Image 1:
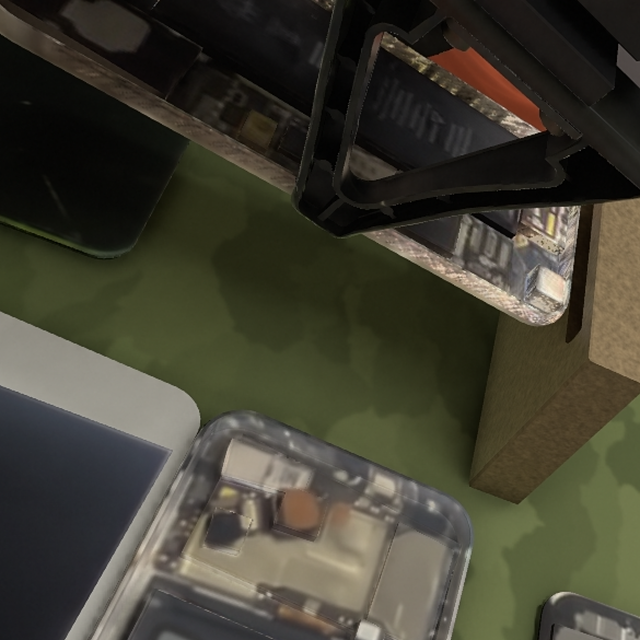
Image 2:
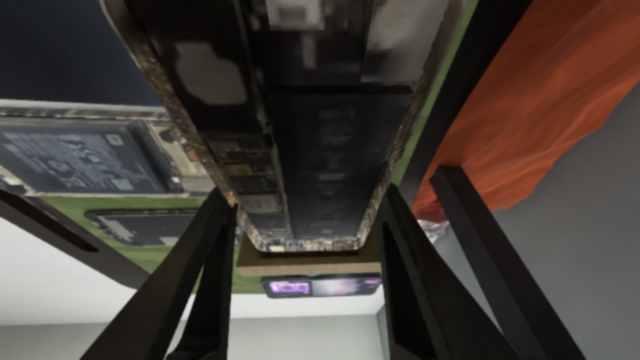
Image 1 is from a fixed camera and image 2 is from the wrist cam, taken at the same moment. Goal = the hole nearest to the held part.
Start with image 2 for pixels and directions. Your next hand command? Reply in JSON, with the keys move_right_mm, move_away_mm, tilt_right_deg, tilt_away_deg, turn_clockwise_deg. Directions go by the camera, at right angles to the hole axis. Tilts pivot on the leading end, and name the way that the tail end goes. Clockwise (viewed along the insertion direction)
{"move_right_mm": 0.1, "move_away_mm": -1.6, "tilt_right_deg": 0, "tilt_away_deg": 7, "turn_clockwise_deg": 0}
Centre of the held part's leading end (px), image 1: [572, 244]
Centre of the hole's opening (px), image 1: [583, 244]
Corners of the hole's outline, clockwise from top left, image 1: [598, 155], [581, 330], [564, 348], [584, 175]
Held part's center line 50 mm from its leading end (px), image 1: [408, 145]
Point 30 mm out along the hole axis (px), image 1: [481, 195]
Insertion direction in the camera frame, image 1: [0.88, 0.38, 0.28]
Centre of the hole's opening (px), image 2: [310, 251]
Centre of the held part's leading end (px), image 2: [310, 247]
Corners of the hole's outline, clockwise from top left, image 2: [259, 246], [361, 243], [363, 255], [257, 258]
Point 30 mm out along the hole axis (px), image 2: [308, 226]
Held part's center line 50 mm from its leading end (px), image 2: [306, 210]
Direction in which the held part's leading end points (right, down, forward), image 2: [0.00, 0.59, 0.81]
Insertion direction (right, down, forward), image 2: [0.00, 0.68, 0.73]
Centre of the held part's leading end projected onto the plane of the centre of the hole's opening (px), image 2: [310, 248]
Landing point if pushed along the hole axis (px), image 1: [579, 248]

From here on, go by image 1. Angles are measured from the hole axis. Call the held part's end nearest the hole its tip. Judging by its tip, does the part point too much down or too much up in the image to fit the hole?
down

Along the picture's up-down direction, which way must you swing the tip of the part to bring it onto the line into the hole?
Upward
